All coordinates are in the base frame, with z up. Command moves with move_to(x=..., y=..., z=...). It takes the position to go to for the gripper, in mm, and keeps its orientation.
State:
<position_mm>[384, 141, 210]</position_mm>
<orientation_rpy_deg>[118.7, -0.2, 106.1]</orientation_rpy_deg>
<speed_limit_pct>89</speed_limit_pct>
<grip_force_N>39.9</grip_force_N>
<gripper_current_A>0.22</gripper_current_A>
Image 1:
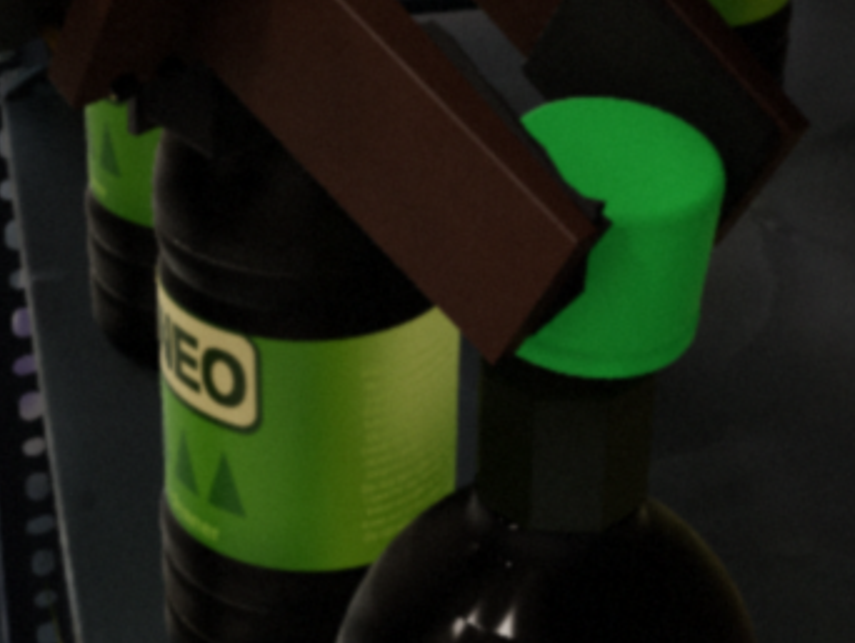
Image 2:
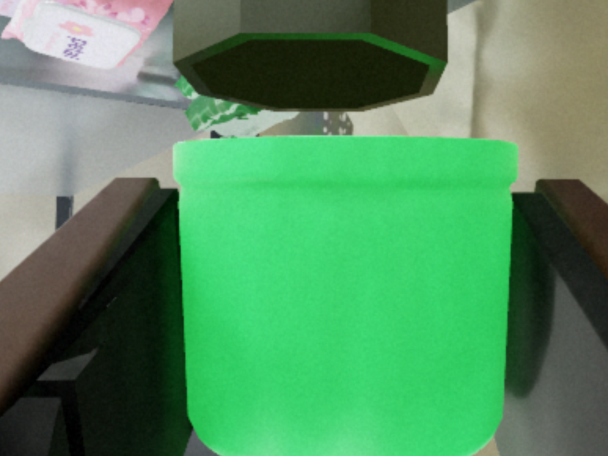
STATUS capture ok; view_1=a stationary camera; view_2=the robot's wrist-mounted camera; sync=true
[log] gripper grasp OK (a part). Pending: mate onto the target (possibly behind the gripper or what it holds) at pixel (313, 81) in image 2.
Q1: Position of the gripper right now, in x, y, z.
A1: [384, 141, 210]
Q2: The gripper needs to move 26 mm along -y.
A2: move_to(x=384, y=115, z=210)
